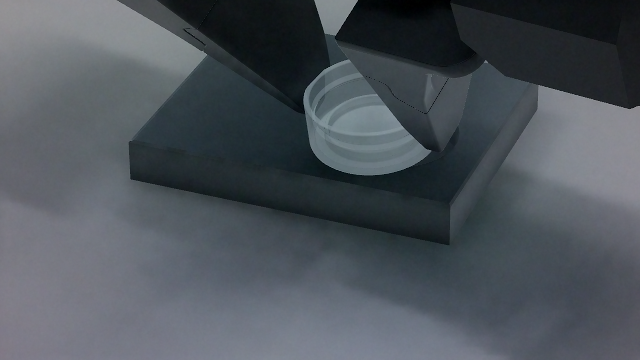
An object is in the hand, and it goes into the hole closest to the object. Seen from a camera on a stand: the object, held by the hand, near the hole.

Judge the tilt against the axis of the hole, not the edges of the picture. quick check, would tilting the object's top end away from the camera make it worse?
no
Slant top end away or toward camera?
away
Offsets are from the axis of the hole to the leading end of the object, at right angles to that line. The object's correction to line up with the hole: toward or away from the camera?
Away
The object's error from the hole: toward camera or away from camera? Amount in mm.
Toward camera, 9 mm.
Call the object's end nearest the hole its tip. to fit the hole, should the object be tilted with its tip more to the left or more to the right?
left
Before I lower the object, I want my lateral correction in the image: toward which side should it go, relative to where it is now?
The right.
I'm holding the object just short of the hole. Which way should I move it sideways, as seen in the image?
Right.
